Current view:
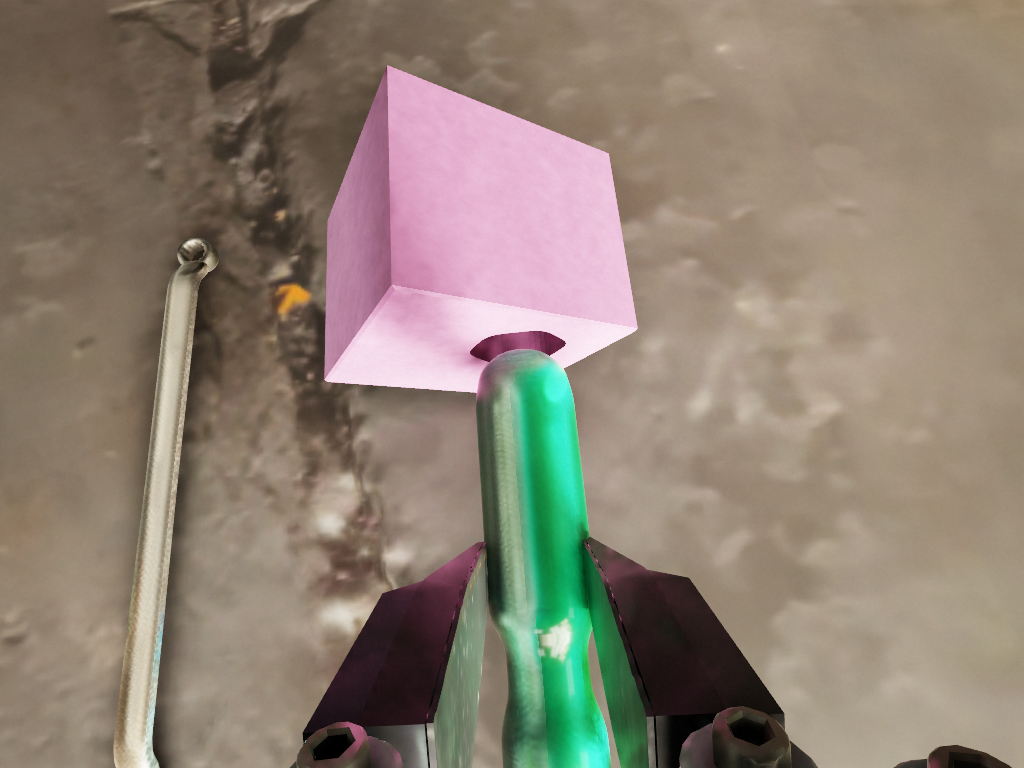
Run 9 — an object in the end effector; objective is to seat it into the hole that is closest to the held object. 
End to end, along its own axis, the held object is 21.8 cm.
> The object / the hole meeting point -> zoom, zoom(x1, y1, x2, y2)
zoom(310, 260, 710, 660)
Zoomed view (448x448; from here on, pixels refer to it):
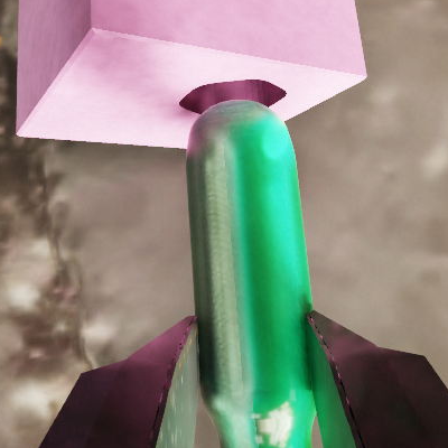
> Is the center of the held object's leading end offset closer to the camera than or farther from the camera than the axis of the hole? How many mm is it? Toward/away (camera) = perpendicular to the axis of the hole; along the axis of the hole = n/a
2.1 mm closer
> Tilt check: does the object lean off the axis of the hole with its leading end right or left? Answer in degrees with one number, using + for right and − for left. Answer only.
0
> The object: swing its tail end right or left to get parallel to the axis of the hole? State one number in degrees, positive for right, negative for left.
0
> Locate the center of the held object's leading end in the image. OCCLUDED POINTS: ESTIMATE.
[234, 103]
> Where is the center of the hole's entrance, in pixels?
[232, 99]
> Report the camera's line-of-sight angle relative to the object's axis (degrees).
71
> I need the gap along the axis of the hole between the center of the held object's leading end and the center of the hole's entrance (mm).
1.7
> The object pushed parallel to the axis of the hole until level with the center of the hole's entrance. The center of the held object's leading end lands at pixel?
[233, 95]
